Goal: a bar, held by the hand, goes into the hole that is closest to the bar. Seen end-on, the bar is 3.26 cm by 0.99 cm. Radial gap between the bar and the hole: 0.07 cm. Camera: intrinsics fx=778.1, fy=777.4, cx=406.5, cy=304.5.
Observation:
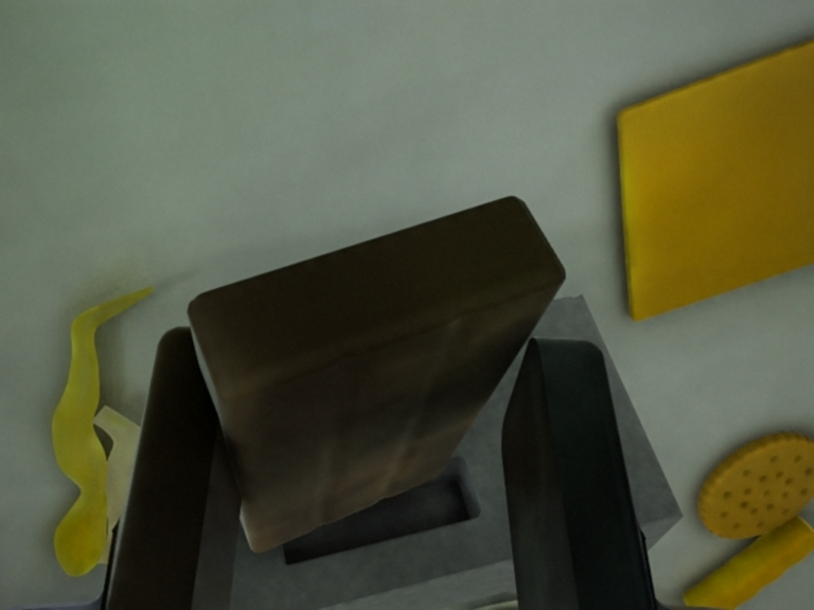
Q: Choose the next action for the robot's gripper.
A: Tilt the bar's rear end 6 degrees to the left and 6 degrees away from the viewer, pivoting on its leading end. Roll it 11 degrees clockwise, as seen from its rear end. Move the bar 0.57 cm to the right and 0.19 cm toward the viewer. Then push it straight in.
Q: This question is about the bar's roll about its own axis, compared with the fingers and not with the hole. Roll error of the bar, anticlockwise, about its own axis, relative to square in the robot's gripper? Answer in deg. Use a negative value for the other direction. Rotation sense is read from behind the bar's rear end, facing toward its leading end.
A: 24
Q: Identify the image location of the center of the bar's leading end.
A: (339, 486)
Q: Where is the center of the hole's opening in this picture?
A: (376, 508)
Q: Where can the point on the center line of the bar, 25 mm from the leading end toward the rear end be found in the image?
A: (350, 438)
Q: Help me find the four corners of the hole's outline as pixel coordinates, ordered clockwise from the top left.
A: (270, 500), (463, 454), (482, 516), (281, 566)
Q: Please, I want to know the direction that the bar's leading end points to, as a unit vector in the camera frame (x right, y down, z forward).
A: [-0.13, 0.46, 0.88]
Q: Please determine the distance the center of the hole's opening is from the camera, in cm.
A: 13.5 cm
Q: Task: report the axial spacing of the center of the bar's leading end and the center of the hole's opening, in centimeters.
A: 0.71 cm
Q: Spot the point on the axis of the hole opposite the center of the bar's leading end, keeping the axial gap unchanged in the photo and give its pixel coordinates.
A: (376, 494)
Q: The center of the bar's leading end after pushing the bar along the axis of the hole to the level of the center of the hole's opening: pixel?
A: (341, 501)
